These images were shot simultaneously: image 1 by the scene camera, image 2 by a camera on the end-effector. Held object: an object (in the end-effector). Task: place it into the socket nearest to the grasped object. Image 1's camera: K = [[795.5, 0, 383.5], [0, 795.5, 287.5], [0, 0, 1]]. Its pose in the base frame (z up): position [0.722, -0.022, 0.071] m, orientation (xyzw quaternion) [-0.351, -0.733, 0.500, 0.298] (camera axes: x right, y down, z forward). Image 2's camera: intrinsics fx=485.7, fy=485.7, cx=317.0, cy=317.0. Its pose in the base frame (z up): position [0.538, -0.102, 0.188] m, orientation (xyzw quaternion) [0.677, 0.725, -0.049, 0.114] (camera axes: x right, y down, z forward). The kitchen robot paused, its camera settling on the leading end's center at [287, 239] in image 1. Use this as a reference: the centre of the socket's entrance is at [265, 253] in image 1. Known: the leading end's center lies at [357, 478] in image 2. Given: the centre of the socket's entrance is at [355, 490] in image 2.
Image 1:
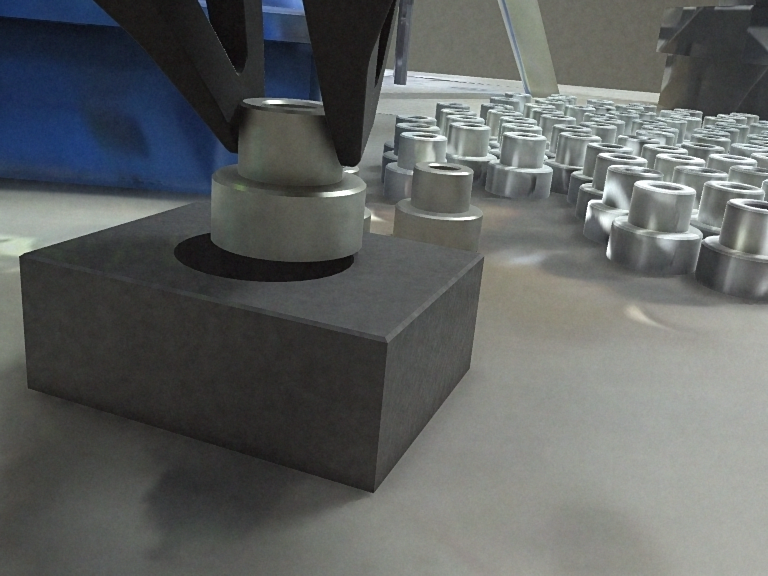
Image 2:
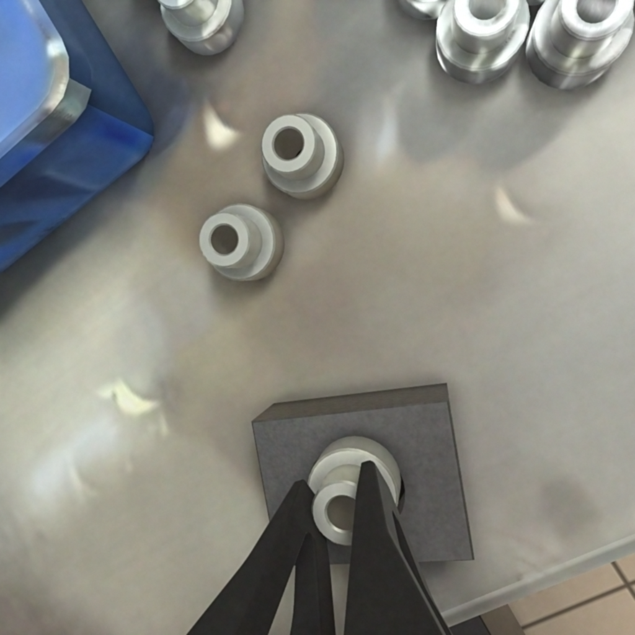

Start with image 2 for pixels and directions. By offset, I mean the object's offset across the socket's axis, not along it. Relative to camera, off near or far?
Near
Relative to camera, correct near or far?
Far
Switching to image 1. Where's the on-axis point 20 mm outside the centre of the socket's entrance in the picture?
[269, 148]
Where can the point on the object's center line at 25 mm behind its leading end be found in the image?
[293, 109]
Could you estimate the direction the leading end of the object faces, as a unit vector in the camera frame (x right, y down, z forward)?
[-0.08, 0.94, 0.32]
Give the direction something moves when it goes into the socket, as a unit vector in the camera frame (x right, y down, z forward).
[-0.08, 0.94, 0.32]
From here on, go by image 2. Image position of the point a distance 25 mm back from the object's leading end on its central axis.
[344, 512]
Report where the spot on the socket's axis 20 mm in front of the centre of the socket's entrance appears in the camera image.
[345, 518]
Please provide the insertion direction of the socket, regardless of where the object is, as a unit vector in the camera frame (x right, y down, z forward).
[0.23, -0.08, 0.97]
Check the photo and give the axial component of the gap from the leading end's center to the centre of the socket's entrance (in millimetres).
2 mm
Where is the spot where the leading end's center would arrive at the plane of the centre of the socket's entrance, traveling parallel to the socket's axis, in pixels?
[358, 475]
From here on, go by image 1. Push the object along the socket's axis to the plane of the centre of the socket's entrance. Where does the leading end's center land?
[286, 248]
